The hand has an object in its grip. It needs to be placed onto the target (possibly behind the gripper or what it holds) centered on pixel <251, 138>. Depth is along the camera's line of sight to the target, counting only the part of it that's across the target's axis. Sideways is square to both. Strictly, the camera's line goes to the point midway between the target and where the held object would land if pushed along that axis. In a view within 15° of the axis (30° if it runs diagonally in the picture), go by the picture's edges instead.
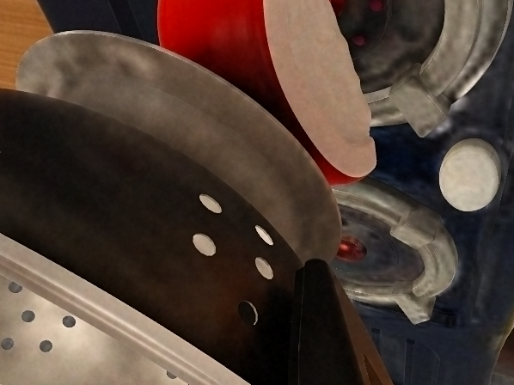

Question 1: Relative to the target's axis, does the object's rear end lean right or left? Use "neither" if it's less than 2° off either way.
neither

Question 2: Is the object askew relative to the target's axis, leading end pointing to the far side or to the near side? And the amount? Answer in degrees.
near side, 1.0°

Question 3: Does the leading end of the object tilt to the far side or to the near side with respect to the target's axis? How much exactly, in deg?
near side, 1.0°

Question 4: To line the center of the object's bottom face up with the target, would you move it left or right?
right

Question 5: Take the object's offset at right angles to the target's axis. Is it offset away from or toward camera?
Toward

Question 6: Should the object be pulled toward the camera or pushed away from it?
pushed

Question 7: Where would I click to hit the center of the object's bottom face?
(175, 175)

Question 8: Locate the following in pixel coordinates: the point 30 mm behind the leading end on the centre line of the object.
(75, 330)

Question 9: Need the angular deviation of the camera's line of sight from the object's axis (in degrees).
62.1°

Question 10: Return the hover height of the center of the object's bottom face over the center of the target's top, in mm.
16.7 mm

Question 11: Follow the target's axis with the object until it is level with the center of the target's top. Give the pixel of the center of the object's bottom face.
(217, 107)
